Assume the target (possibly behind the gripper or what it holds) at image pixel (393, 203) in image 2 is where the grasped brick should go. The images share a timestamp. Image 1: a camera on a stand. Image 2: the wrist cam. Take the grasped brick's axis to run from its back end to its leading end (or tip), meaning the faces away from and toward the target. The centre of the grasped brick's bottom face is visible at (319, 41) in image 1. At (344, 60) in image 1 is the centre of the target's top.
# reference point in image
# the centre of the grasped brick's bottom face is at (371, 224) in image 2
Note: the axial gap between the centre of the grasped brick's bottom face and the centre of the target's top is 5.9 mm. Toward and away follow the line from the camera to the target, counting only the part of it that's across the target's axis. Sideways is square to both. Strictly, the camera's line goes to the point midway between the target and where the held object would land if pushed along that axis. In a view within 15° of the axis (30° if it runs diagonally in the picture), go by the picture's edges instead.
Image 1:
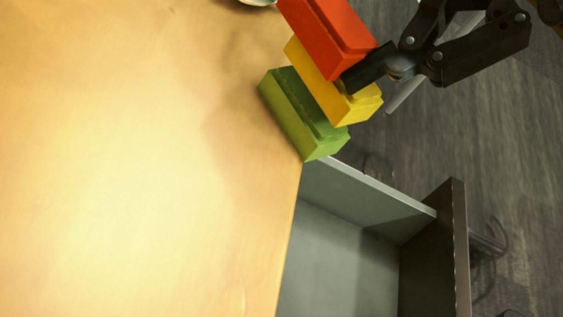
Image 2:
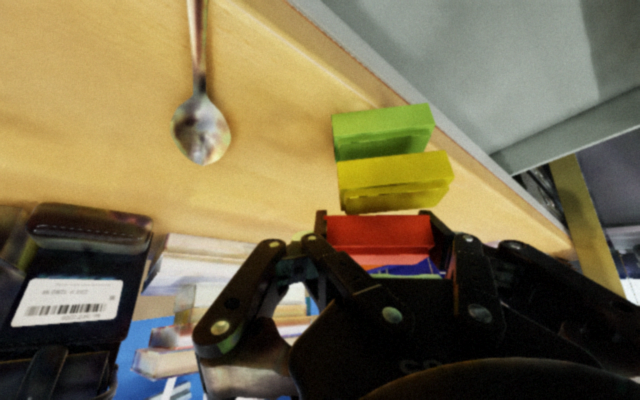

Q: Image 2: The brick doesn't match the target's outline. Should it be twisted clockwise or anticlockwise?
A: anticlockwise
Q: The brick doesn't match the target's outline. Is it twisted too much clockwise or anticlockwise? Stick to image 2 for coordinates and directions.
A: clockwise
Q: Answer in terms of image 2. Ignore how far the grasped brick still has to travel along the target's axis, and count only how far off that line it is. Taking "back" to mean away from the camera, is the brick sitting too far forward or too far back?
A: too far back
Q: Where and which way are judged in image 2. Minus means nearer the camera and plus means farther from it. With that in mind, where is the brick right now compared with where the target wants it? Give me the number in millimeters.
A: +14.7 mm
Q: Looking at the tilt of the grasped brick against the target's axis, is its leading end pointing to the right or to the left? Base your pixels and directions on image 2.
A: right
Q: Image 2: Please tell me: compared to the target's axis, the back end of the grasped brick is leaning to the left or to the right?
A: left
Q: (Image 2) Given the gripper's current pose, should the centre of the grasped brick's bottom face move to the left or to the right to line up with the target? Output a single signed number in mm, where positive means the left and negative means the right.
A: -15.6
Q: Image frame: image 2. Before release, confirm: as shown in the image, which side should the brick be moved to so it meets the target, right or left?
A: Right
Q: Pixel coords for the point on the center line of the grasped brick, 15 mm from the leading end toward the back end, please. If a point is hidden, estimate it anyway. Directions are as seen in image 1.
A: (331, 23)
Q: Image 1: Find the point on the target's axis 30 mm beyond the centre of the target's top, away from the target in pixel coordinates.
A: (371, 27)
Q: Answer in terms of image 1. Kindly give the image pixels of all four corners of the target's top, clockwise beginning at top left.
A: (304, 26), (334, 23), (384, 94), (355, 100)
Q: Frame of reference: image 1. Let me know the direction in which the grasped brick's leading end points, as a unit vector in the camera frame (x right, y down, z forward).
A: [-0.45, 0.61, 0.66]
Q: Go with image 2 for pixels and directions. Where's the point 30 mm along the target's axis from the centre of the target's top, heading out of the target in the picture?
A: (404, 252)
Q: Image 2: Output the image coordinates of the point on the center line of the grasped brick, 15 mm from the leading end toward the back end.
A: (374, 246)
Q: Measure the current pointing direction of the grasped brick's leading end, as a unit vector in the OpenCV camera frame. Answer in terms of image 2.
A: [0.00, -0.89, 0.45]
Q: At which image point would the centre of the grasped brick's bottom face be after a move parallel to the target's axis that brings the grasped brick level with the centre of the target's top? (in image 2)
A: (370, 216)
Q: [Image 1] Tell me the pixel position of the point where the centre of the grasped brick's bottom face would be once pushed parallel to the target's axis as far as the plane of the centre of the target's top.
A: (314, 48)
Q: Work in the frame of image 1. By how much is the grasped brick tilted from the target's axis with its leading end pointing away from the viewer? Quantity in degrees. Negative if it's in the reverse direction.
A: -2
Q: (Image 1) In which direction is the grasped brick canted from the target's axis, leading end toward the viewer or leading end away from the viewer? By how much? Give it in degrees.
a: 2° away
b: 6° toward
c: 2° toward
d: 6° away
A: c
